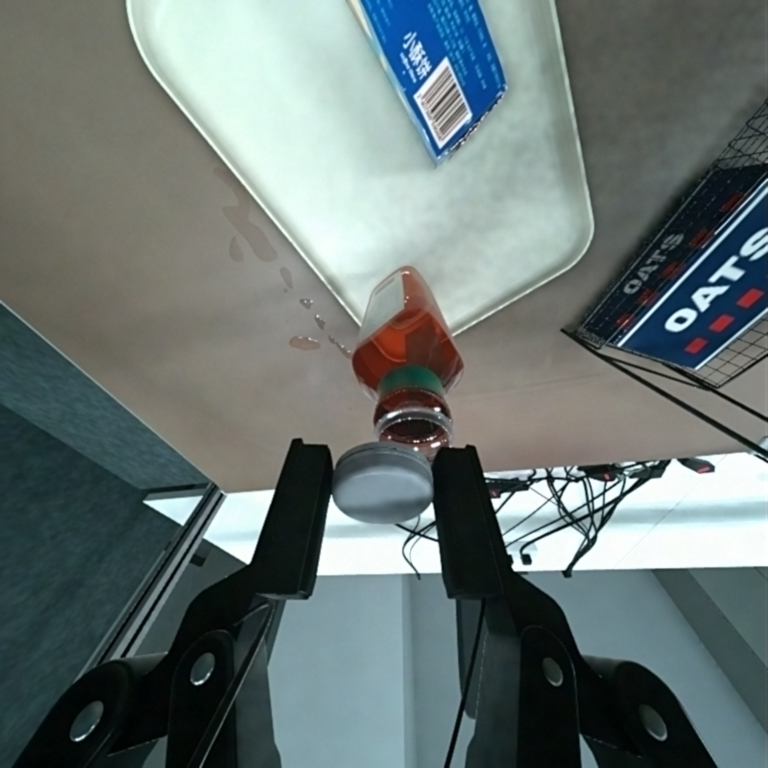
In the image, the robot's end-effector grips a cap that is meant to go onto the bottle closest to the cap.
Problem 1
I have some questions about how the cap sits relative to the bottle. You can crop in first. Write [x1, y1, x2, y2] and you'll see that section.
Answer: [290, 320, 510, 540]
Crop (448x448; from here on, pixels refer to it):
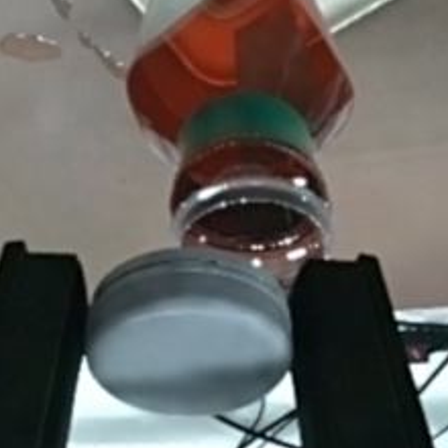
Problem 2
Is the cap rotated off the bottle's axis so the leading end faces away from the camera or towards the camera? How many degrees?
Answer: Away, 3°
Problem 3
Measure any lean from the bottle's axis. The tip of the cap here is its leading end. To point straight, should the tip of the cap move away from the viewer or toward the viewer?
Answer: toward
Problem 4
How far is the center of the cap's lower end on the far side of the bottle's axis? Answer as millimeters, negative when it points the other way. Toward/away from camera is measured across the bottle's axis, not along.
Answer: -5.2
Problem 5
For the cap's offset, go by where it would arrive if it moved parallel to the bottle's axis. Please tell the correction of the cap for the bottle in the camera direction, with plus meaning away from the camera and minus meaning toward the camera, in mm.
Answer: +5.2 mm
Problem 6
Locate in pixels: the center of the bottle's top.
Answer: (254,288)
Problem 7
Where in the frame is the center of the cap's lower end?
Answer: (188,313)
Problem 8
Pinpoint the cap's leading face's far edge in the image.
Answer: (193,367)
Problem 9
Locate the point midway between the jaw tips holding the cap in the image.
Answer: (189,261)
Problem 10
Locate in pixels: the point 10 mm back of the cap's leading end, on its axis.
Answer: (188,360)
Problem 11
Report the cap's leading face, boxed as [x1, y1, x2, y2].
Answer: [90, 246, 286, 366]
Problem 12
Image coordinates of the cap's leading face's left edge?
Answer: (92,316)
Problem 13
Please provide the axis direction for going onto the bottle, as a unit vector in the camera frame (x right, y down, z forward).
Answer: [0.04, -0.60, 0.80]
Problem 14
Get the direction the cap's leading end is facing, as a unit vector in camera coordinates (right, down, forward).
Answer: [0.00, -0.56, 0.83]
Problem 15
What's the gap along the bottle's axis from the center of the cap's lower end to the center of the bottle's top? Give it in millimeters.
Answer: 9.6 mm
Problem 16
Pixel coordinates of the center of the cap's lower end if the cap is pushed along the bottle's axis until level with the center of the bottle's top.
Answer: (190,274)
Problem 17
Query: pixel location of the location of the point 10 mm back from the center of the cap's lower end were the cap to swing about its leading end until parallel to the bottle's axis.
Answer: (186,361)
